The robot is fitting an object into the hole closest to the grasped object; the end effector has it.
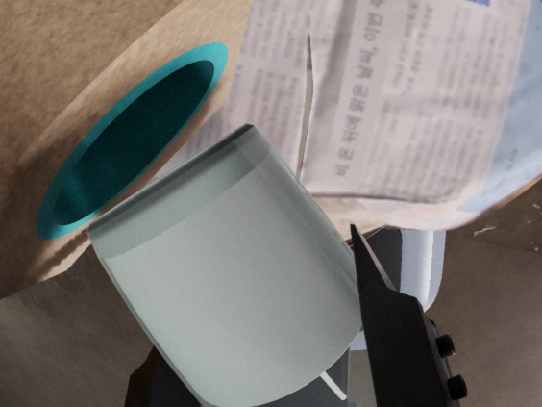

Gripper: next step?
Swing the object's rear end 14 degrees up in the image and 8 degrees toward the camera, pivoting on its leading end. Shift the object 6.2 mm away from the camera. Then guide it straight in.
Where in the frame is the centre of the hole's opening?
(137, 146)
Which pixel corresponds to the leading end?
(167, 173)
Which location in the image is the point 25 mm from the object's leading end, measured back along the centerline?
(218, 250)
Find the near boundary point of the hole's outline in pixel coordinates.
(112, 121)
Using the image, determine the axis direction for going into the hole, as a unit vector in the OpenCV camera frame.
[-0.73, -0.68, 0.01]
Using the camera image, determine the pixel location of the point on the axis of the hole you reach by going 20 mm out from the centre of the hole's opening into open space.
(188, 195)
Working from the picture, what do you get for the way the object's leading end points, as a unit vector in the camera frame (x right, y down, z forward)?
[-0.53, -0.85, -0.05]
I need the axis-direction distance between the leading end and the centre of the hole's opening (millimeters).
12.2 mm
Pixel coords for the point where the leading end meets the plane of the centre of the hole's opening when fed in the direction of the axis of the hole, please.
(135, 141)
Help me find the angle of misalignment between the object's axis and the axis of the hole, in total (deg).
16 degrees
